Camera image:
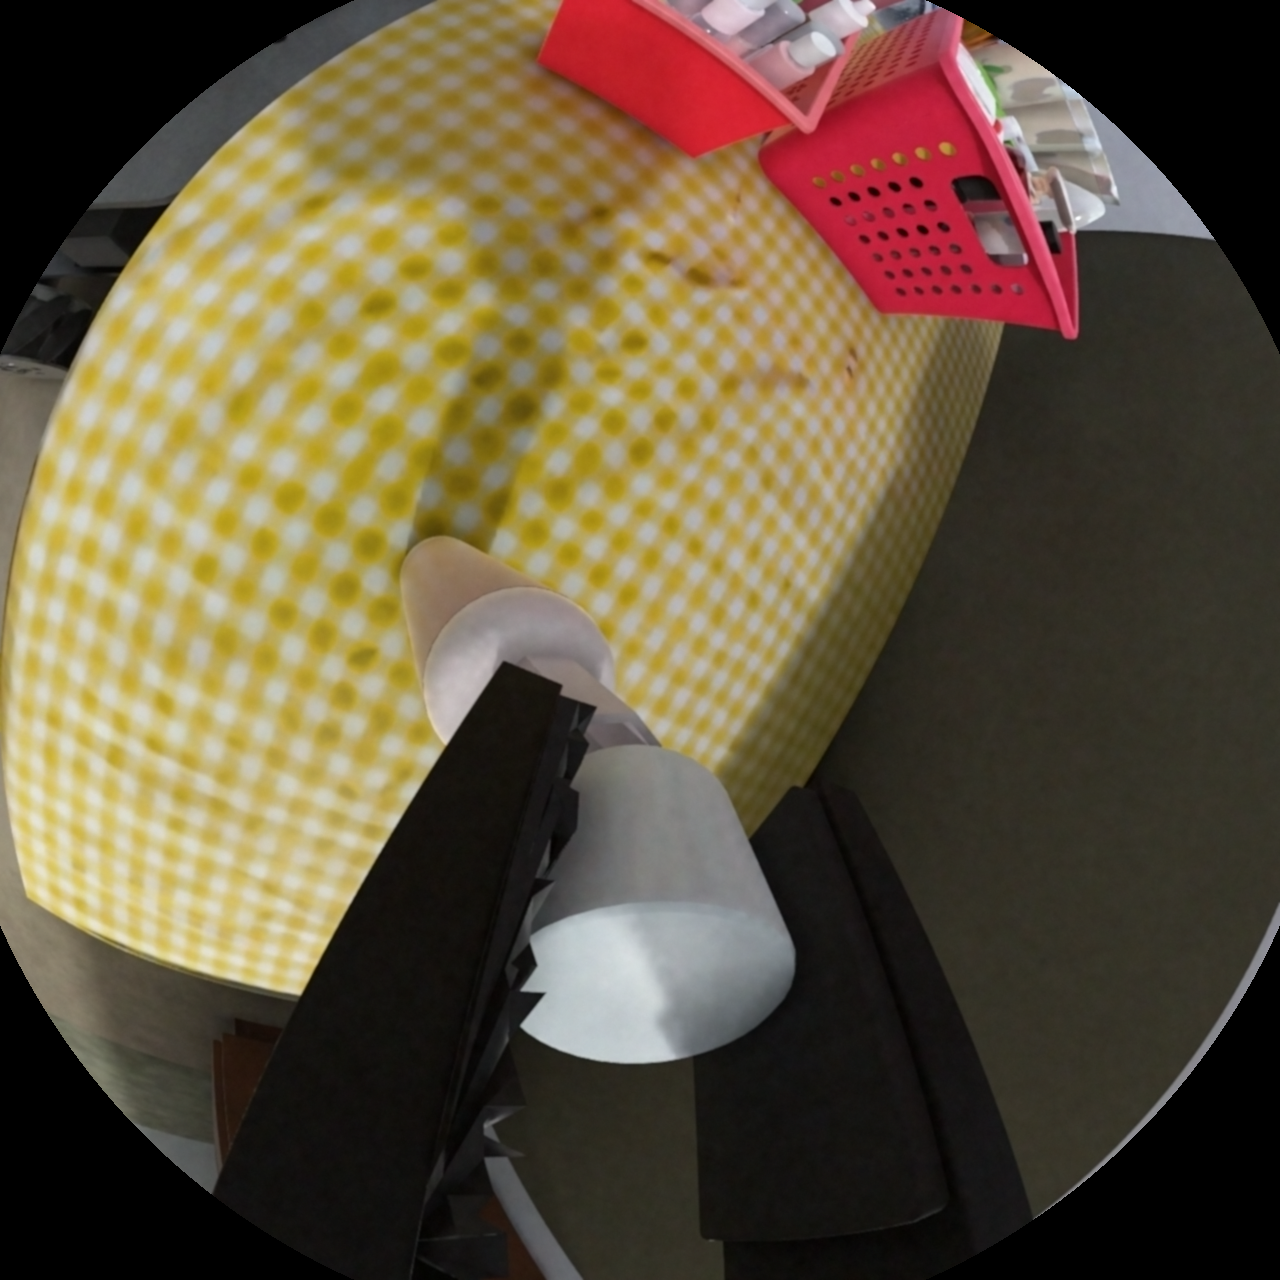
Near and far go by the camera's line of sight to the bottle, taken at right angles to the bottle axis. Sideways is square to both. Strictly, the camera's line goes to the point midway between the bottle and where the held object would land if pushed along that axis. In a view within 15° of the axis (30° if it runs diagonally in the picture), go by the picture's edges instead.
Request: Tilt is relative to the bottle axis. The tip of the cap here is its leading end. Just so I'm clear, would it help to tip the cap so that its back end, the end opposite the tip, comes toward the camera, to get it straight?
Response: No

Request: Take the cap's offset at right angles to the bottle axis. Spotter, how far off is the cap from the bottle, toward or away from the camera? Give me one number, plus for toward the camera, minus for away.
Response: -3.5 mm

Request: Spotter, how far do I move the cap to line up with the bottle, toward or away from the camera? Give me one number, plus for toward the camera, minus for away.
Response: +3.5 mm

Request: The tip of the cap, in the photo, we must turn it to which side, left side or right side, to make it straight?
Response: left
